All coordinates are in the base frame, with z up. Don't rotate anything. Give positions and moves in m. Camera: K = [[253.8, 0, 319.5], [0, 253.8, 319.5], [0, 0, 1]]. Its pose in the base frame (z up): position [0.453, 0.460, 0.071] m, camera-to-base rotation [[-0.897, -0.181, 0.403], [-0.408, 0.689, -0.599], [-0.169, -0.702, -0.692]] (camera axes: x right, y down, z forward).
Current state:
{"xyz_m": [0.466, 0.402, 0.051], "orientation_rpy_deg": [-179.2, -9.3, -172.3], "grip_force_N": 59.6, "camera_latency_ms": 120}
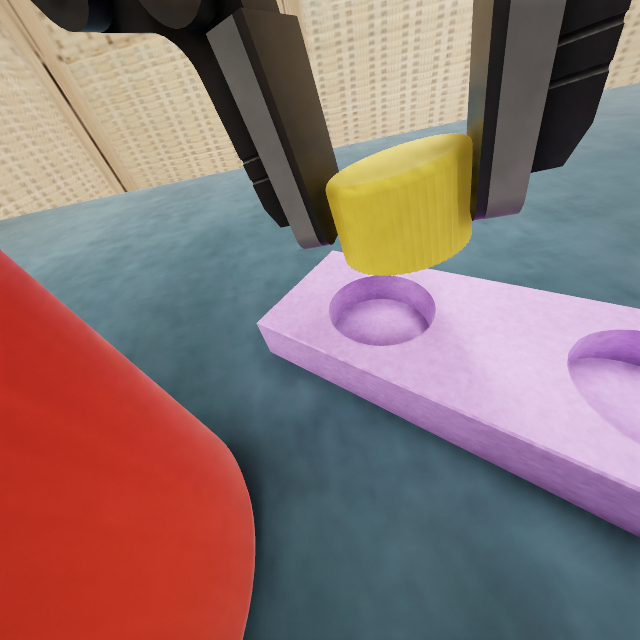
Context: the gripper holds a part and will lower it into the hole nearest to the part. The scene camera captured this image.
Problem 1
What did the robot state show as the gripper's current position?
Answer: [0.466, 0.402, 0.051]
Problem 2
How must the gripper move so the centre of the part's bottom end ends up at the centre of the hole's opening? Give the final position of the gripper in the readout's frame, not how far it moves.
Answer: [0.472, 0.403, 0.030]
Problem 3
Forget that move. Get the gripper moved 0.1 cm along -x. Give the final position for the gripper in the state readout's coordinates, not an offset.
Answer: [0.465, 0.402, 0.051]
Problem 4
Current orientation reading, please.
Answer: [-179.2, -9.3, -172.3]
